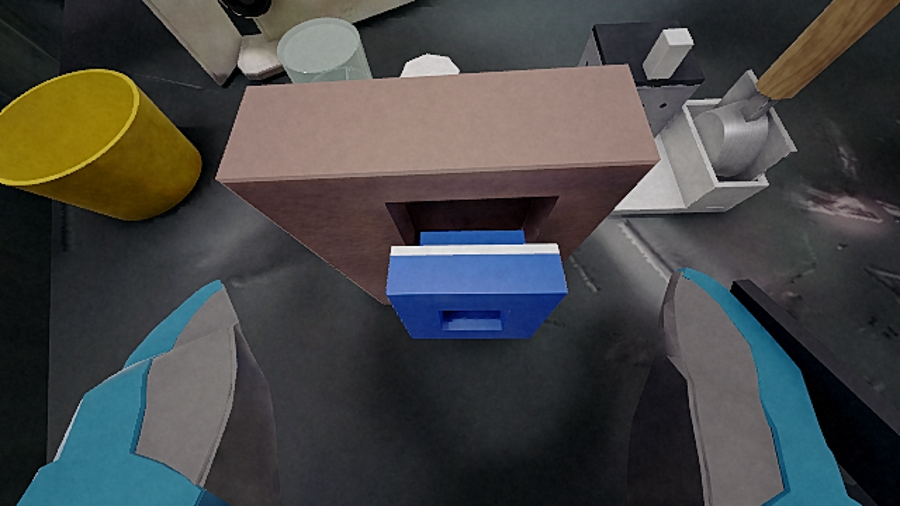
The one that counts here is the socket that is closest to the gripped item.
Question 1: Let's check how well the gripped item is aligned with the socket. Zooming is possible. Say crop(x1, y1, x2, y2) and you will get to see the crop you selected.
crop(260, 110, 630, 480)
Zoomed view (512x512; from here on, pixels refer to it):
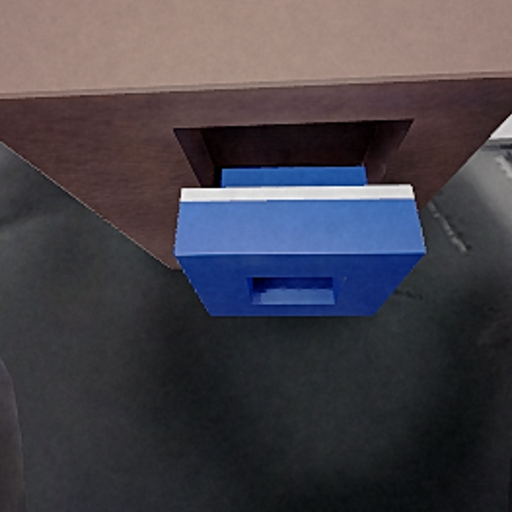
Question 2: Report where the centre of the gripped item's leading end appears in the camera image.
(291, 201)
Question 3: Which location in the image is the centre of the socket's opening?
(290, 174)
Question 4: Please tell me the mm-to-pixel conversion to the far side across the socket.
1.8
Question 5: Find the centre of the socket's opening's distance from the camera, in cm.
9.5 cm
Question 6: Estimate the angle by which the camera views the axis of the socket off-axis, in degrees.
65
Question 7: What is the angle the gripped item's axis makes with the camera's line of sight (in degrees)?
60
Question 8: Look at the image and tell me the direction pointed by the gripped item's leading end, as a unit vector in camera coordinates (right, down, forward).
[0.00, -0.86, 0.50]
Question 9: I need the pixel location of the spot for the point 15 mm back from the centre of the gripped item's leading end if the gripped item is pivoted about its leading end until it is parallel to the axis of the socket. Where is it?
(293, 260)
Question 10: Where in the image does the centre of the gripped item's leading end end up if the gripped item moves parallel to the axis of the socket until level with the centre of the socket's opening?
(290, 186)
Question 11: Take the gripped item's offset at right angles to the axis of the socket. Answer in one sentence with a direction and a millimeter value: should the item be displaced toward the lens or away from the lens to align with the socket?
It should be displaced 7.2 mm toward the lens.
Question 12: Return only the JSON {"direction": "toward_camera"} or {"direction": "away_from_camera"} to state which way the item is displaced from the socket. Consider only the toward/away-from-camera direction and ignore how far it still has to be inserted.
{"direction": "away_from_camera"}
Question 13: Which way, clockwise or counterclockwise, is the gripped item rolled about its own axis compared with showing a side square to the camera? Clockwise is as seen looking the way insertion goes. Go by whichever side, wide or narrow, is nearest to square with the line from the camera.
clockwise
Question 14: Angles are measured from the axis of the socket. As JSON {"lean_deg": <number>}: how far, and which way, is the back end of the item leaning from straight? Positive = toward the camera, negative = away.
{"lean_deg": 9}
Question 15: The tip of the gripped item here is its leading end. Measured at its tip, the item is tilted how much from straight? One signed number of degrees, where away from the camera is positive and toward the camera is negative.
+9°
